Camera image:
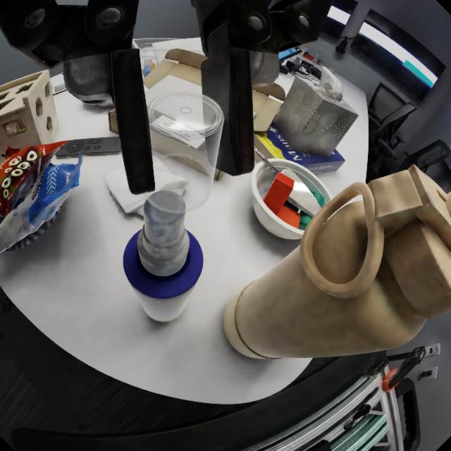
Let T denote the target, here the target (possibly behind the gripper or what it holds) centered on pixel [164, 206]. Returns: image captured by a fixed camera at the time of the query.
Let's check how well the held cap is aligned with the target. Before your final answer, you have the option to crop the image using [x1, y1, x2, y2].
[50, 50, 270, 270]
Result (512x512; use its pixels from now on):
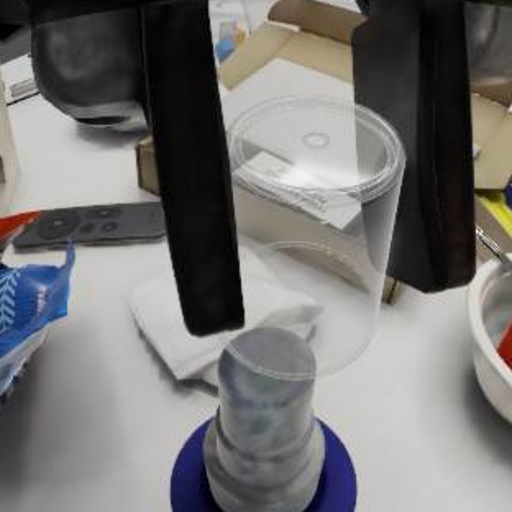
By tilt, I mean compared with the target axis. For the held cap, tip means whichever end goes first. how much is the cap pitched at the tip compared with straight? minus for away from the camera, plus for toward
-8°
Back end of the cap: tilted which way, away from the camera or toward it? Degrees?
Toward the camera, 8°
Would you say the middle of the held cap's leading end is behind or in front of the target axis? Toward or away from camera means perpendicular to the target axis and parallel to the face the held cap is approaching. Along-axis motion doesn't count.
behind
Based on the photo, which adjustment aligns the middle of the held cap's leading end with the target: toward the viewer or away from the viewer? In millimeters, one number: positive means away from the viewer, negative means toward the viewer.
-5
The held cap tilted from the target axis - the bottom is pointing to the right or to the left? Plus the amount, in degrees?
right, 1 deg
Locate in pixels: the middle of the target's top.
[267, 363]
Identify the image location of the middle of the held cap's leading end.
[295, 305]
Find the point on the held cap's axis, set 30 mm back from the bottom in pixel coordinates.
[313, 159]
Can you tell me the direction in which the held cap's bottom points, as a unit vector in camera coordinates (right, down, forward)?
[-0.24, 0.40, 0.88]
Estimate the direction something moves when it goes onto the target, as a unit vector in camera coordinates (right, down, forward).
[-0.26, 0.52, 0.81]
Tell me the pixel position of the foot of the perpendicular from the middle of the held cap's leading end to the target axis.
[269, 325]
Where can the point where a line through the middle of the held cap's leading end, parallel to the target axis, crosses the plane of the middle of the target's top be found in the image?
[291, 344]
